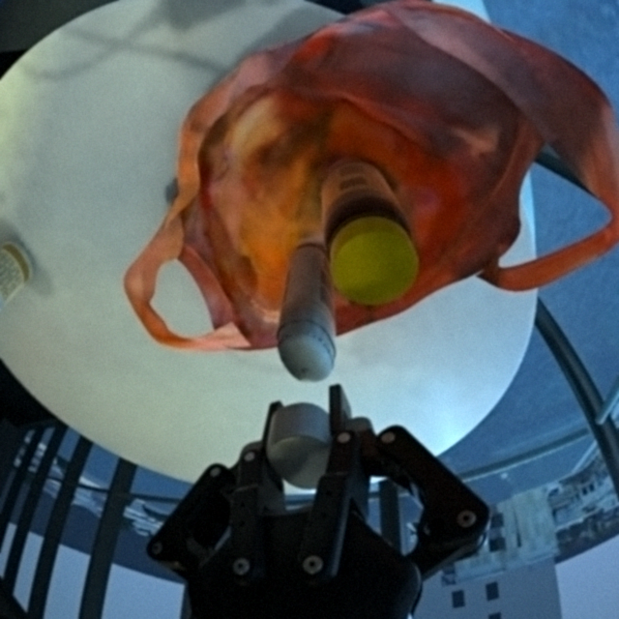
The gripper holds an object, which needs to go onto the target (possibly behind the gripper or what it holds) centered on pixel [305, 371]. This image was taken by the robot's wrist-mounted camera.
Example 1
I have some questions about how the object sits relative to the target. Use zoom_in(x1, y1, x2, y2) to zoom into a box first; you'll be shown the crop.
zoom_in(180, 300, 370, 490)
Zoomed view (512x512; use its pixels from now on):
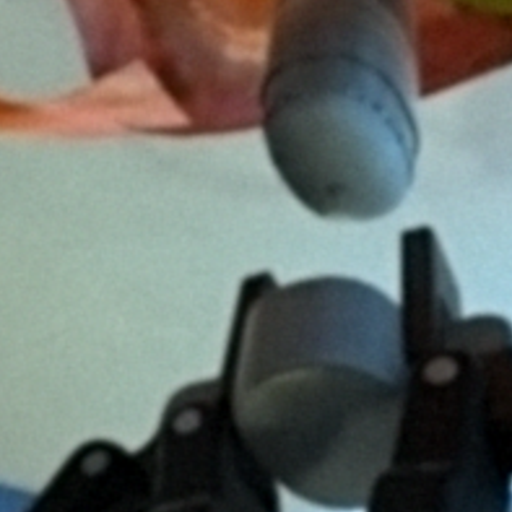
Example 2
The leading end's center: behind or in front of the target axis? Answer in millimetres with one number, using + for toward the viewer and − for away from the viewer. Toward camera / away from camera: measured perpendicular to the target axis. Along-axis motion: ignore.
-8.3
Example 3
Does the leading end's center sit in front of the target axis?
No
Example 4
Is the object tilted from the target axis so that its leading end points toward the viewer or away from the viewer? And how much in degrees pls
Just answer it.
17° away
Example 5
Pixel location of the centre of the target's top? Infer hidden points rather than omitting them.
[338, 191]
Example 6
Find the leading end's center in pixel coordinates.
[342, 361]
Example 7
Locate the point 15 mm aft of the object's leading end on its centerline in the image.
[340, 421]
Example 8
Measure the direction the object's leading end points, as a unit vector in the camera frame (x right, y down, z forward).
[0.02, -0.40, 0.92]
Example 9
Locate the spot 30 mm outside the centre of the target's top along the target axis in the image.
[331, 317]
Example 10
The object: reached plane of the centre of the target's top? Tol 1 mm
No
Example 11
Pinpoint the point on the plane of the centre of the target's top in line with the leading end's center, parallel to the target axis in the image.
[348, 216]
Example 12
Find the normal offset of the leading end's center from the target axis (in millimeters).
8.7
